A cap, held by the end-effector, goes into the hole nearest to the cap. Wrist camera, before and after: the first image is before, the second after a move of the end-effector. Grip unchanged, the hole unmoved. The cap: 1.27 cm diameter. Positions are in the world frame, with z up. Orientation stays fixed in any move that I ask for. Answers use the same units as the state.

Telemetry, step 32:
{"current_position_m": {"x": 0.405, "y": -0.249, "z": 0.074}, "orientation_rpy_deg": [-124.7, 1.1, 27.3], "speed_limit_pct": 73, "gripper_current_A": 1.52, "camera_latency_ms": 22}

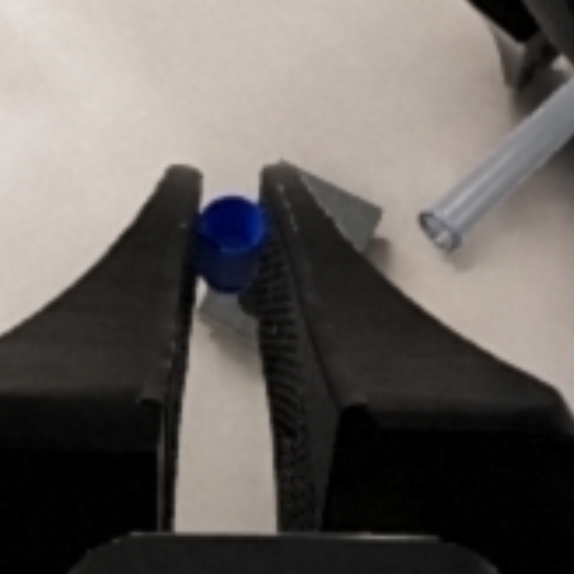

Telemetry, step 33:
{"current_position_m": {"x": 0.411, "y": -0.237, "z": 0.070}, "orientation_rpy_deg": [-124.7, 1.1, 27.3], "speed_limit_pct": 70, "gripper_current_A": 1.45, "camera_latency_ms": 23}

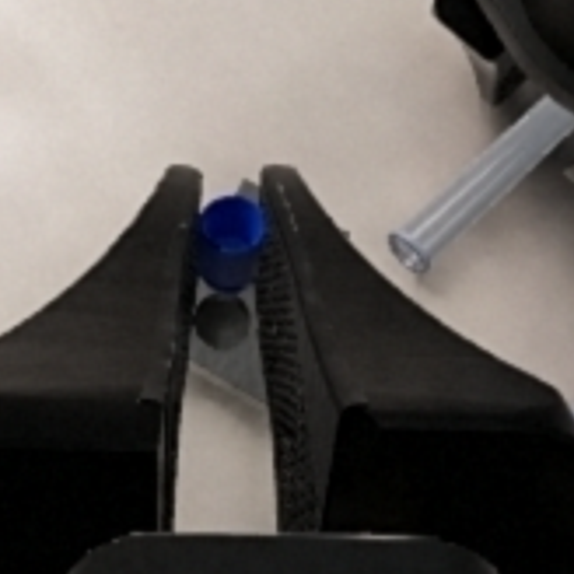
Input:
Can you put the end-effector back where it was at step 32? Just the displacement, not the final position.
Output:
{"x": -0.006, "y": -0.012, "z": 0.004}
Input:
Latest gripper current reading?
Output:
1.45 A
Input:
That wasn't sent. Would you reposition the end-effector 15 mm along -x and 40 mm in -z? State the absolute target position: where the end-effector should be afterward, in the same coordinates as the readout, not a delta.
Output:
{"x": 0.396, "y": -0.237, "z": 0.030}
